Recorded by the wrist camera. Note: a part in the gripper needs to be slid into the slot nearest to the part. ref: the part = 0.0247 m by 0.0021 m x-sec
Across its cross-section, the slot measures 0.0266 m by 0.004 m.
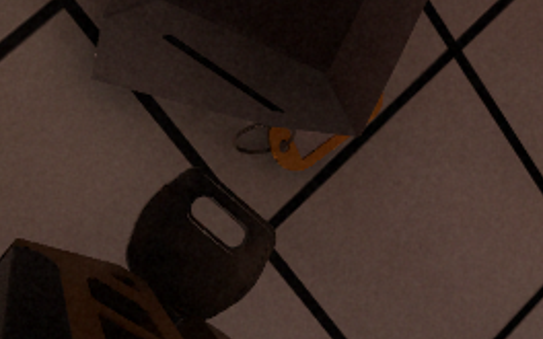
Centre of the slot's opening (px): (225, 75)
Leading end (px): (238, 197)
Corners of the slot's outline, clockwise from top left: (160, 36), (171, 34), (286, 112), (272, 111)
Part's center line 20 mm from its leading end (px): (168, 283)

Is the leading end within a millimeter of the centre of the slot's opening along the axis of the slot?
No
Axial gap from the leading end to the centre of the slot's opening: 17 mm
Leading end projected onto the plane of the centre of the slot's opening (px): (280, 112)

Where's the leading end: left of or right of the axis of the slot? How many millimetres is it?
Right, 12 mm

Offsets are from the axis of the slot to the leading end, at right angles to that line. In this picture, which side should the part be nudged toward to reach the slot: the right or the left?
It should be nudged toward the left.

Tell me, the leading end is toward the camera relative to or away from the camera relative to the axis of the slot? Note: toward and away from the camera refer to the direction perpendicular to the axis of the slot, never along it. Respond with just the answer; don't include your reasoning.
Away

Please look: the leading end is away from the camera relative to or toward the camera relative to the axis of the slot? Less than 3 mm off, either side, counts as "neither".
Away

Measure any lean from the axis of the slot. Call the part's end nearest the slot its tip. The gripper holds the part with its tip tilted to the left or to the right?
The tip is tilted to the right.

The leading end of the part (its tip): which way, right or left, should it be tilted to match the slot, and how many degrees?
Left, 12.6°

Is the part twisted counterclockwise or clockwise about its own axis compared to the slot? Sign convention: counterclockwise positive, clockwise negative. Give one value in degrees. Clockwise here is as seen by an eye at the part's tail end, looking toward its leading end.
17.1

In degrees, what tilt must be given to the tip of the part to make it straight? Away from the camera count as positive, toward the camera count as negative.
-3.1°

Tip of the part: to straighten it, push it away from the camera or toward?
Toward
